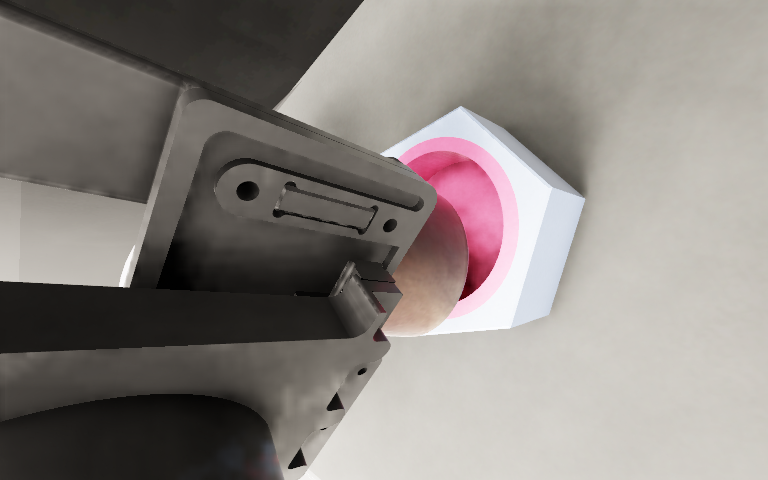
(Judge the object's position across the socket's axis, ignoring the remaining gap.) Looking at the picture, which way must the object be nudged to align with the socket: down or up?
Up
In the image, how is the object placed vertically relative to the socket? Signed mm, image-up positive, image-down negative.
-18.9 mm
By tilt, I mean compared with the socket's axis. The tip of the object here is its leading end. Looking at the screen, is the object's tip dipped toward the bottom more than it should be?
Yes
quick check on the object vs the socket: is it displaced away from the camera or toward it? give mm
away from the camera, 7.7 mm
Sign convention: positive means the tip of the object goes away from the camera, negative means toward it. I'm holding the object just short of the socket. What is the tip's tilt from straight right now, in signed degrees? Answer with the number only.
-5.5
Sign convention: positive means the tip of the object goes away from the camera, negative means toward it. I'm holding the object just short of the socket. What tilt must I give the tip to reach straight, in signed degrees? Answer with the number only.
5.5
